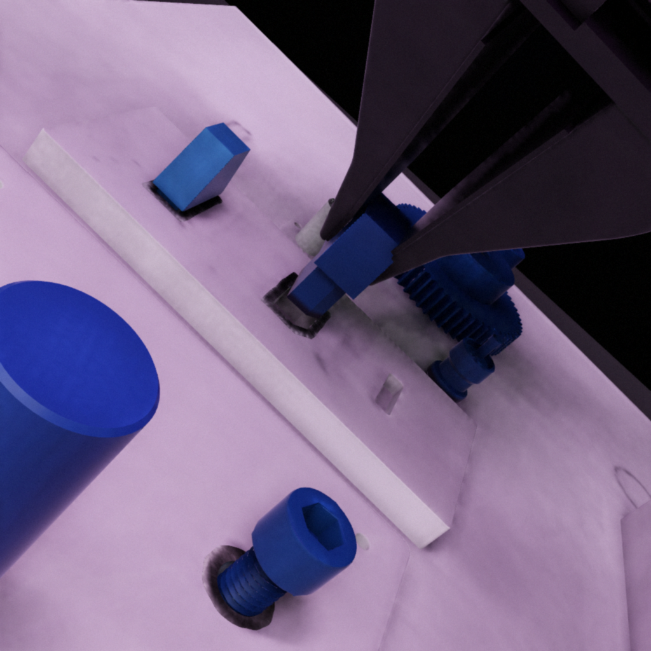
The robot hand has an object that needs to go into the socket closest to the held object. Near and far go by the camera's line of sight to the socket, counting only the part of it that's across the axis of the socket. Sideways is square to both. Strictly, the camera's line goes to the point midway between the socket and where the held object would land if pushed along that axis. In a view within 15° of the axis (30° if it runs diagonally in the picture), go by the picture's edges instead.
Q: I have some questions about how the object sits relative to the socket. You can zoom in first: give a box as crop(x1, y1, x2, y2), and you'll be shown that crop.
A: crop(230, 200, 410, 380)
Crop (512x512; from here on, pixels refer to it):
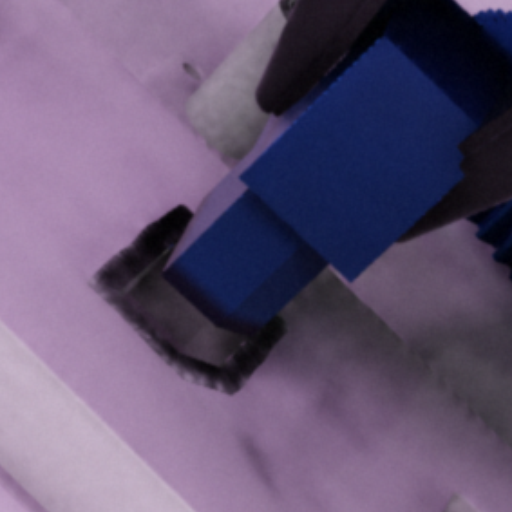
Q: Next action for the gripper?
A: It's lined up and straight, so guide it straight in.
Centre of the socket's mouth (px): [200, 300]
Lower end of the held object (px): [223, 272]
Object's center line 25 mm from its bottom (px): [439, 64]
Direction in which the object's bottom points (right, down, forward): [-0.67, 0.62, 0.40]
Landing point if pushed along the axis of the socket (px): [199, 296]
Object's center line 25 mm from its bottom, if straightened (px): [431, 60]
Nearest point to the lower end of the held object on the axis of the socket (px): [223, 277]
